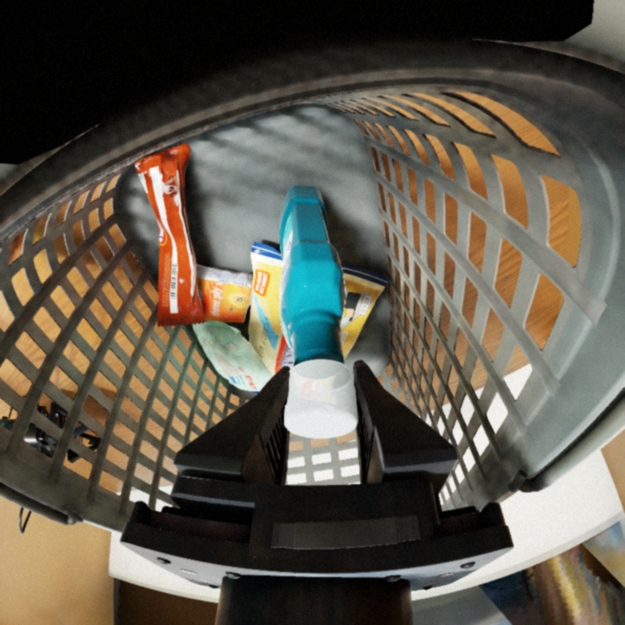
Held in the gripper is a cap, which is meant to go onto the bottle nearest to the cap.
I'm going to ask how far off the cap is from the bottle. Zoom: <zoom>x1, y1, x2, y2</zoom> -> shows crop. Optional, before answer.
<zoom>250, 310, 380, 440</zoom>
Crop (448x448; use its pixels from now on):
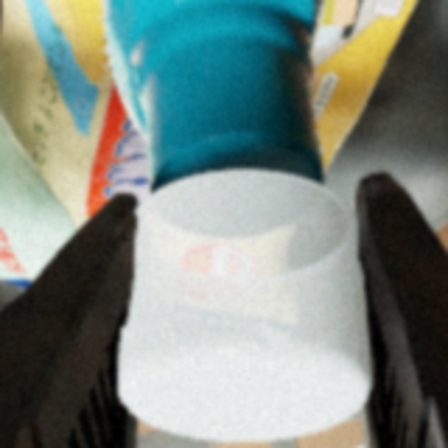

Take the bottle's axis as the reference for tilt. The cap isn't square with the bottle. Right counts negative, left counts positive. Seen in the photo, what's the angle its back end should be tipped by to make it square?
-6°

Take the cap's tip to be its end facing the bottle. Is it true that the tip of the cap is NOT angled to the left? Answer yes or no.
yes

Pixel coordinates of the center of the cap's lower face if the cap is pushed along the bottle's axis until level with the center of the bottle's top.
(239, 194)

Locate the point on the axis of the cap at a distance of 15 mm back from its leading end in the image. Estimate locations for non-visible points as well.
(244, 323)

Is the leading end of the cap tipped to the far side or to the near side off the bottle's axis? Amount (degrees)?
4 degrees to the near side

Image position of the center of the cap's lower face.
(243, 230)

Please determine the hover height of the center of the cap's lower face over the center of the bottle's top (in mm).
6.6

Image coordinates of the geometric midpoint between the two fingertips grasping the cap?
(243, 213)

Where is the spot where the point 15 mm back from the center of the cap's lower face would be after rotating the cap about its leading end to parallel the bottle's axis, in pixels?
(254, 319)

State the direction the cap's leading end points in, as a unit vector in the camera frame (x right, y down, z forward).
[0.01, -0.74, 0.67]

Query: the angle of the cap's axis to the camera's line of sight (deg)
59

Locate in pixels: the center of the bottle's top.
(238, 194)

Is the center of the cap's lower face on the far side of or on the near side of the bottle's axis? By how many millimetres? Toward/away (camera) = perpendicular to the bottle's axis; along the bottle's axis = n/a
0.0 mm
